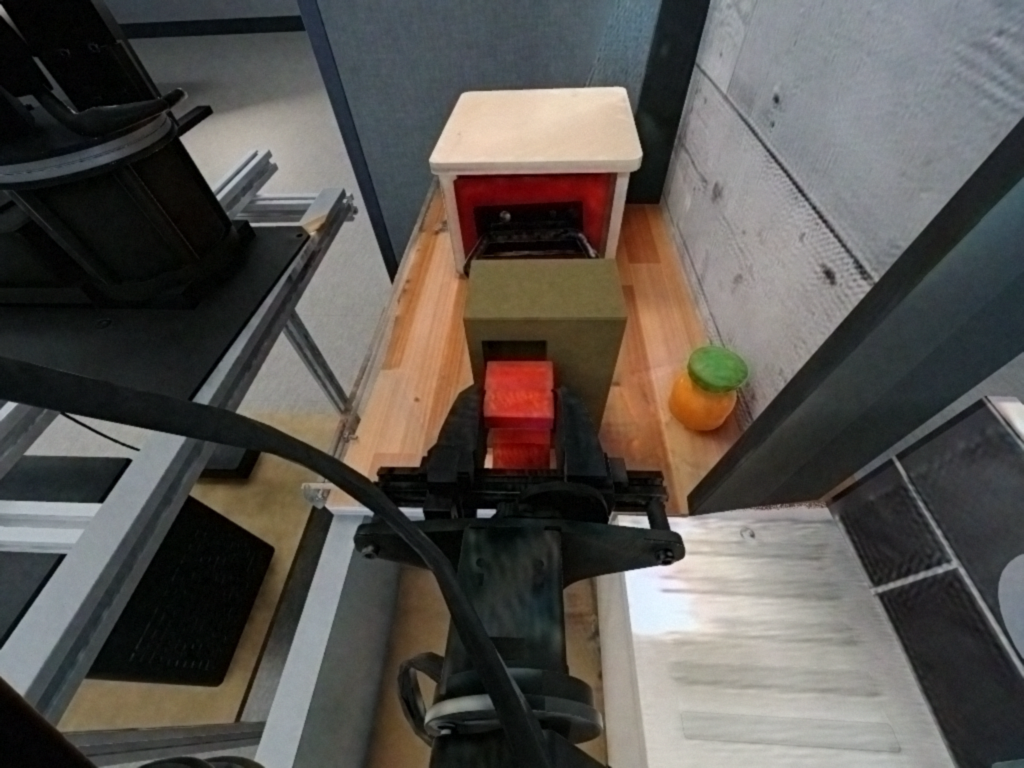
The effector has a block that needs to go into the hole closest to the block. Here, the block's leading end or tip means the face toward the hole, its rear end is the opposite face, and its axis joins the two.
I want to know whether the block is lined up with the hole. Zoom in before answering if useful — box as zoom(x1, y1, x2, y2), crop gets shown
zoom(400, 310, 580, 490)
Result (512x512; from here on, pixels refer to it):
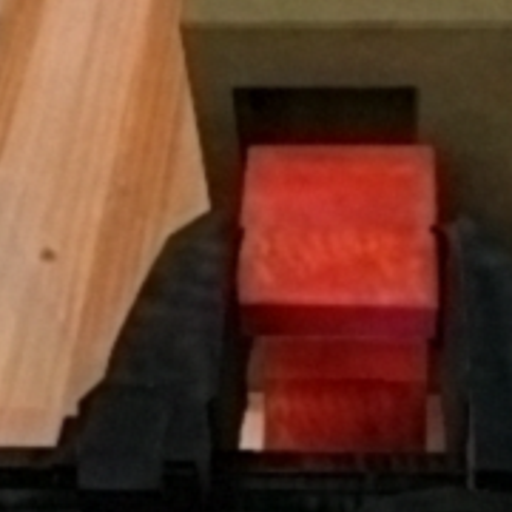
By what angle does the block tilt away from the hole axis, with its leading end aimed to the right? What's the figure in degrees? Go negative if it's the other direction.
1
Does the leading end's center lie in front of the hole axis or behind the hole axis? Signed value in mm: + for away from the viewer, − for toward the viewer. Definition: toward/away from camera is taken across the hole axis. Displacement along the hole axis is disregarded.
2.8
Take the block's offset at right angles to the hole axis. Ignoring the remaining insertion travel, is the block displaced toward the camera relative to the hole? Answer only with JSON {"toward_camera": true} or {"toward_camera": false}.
{"toward_camera": false}
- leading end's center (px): (345, 257)
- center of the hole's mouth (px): (330, 209)
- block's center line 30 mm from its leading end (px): (340, 411)
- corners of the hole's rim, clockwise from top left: (231, 87), (420, 86), (409, 307), (259, 306)
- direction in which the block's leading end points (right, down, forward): [0.04, -0.79, 0.62]
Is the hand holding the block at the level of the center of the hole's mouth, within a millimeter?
no
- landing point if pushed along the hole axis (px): (346, 220)
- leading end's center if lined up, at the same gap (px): (329, 247)
